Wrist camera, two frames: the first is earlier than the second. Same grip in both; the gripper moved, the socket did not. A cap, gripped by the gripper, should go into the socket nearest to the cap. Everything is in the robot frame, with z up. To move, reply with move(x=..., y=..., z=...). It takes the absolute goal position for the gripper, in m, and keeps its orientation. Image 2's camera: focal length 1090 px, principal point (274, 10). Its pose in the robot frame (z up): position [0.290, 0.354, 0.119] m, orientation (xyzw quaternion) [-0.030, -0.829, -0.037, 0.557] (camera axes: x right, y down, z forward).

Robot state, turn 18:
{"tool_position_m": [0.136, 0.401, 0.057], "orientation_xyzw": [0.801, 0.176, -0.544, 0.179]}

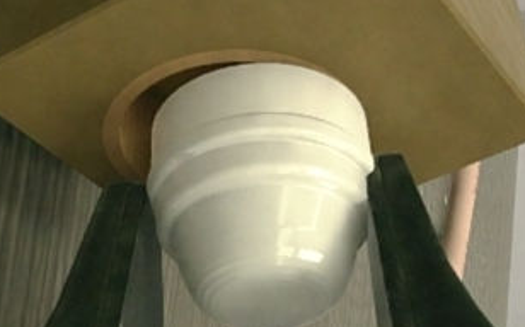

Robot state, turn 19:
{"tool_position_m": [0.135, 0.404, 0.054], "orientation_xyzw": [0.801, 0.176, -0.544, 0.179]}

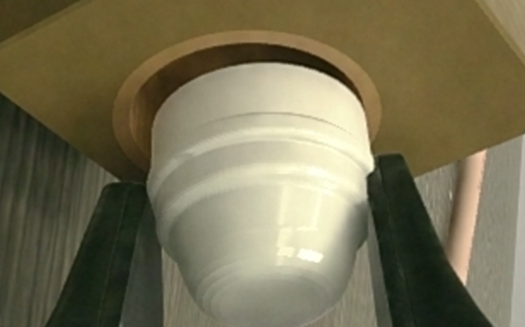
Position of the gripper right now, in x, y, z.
[0.135, 0.404, 0.054]

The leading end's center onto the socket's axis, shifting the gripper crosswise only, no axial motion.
move(x=0.137, y=0.403, z=0.053)

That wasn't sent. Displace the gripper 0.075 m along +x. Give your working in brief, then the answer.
Now at [0.135, 0.404, 0.054]
Move by [0.075, 0.000, 0.000]
x: 0.135 + 0.075 = 0.210
y: 0.404 + 0.000 = 0.404
z: 0.054 + 0.000 = 0.054
Final answer: move(x=0.210, y=0.404, z=0.054)
